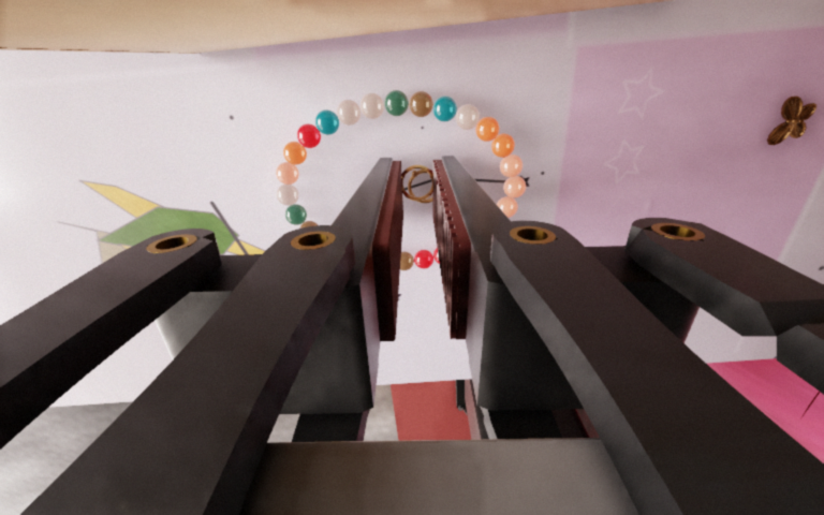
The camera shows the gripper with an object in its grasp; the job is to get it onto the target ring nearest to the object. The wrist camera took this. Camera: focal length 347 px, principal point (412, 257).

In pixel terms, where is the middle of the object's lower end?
(418, 181)
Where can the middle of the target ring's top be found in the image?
(424, 186)
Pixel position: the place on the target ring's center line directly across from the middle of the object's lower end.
(424, 189)
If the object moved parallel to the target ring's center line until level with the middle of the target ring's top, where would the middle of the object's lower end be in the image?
(418, 179)
